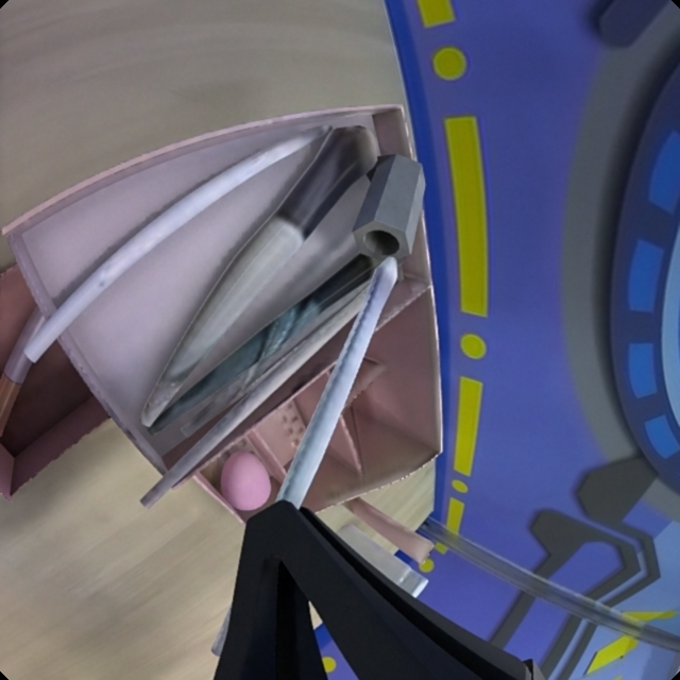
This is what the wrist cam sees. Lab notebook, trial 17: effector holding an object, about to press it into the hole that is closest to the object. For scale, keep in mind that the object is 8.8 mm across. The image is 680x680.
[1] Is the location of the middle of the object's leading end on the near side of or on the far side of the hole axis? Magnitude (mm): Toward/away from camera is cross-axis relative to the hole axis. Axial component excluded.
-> 4.5 mm to the far side

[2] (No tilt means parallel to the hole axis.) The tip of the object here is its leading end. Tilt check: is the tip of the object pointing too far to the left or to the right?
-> right

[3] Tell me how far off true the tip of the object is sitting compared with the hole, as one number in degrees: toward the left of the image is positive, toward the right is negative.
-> -6°

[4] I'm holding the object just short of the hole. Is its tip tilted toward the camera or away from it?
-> Away from the camera.

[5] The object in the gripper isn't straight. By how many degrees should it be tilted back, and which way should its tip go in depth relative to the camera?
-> 4°, tip toward the camera

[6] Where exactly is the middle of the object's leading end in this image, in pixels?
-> (391, 260)

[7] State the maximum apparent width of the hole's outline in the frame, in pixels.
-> 37

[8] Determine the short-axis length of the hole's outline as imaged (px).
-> 24

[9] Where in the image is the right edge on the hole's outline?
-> (399, 248)

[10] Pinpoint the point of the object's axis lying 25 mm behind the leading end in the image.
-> (371, 309)

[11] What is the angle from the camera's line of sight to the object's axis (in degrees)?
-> 47

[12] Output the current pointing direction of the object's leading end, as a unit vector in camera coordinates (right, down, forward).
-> [0.37, -0.82, 0.44]

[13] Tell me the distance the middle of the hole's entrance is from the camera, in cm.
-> 12.8 cm

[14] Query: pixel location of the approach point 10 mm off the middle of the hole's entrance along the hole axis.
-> (375, 262)

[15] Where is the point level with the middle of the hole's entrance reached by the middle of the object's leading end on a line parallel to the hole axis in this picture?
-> (393, 254)
